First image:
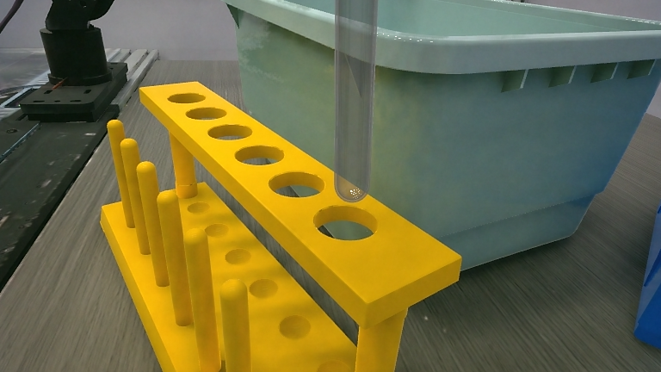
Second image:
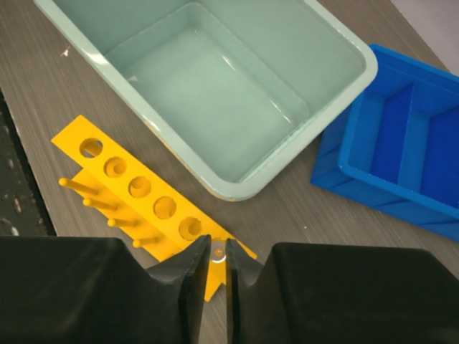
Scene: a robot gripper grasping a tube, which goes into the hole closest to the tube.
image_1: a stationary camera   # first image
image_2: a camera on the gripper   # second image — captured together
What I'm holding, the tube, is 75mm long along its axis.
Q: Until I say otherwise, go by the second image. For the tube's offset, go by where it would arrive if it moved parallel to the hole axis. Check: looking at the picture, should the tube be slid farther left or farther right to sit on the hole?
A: Farther left

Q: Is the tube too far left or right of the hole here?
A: right

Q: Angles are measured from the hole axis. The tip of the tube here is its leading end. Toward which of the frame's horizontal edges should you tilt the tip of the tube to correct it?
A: Toward the top edge

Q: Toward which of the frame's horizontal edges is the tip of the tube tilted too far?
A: Toward the bottom edge

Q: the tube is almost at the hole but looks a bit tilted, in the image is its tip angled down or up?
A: its tip is angled down.

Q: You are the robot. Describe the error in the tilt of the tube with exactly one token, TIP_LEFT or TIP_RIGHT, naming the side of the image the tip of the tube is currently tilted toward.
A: TIP_RIGHT

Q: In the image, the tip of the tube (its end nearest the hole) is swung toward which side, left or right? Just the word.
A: right

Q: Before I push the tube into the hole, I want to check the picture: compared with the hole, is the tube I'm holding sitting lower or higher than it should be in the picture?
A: lower

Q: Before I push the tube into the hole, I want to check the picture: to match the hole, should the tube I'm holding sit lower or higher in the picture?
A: higher
